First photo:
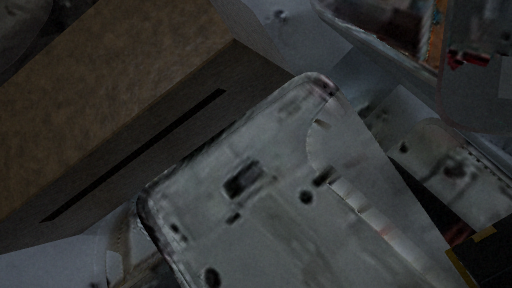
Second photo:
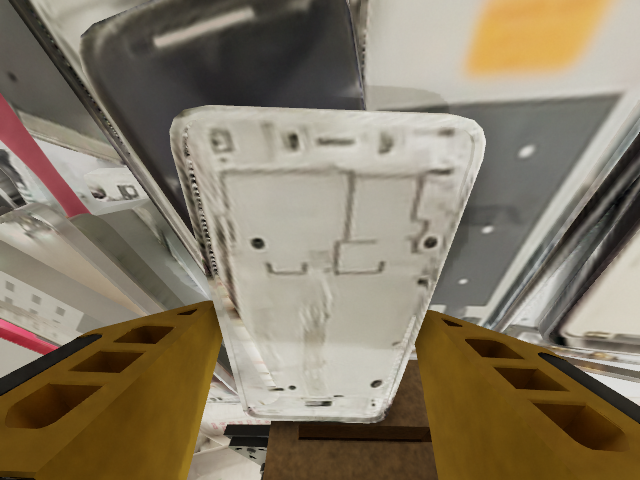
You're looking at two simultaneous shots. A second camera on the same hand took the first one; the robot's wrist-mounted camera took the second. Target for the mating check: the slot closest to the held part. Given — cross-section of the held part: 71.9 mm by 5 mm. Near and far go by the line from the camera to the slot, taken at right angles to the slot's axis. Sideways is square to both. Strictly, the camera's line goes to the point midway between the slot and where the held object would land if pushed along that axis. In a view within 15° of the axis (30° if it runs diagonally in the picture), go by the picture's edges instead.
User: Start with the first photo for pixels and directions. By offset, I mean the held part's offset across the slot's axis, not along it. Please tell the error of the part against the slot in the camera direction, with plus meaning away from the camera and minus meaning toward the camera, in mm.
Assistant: -6.9 mm
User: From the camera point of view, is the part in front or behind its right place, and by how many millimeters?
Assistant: In front, 6.9 mm
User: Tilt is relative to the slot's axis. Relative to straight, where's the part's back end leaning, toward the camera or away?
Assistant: It's leaning away from the camera.
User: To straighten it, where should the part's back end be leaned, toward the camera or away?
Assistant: It should be leaned toward the camera.
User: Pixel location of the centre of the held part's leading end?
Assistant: (219, 133)
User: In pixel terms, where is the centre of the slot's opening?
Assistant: (128, 159)
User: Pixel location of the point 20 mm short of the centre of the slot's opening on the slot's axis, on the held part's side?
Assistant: (160, 216)
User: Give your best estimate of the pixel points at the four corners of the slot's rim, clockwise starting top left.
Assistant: (37, 223), (218, 87), (227, 90), (52, 220)
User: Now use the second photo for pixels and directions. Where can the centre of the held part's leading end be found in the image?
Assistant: (315, 416)
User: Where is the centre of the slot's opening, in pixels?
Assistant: (366, 433)
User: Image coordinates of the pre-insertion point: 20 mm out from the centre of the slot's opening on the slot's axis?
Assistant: (372, 419)
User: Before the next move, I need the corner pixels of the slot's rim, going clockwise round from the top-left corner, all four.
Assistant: (297, 424), (432, 426), (437, 442), (296, 439)
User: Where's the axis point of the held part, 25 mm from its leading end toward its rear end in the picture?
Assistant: (316, 391)
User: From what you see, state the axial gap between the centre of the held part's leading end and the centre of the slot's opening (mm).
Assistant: 8.7
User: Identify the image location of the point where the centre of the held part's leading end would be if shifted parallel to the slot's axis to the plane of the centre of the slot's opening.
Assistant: (315, 422)
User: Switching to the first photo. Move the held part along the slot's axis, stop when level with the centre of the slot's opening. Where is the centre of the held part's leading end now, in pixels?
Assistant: (204, 109)
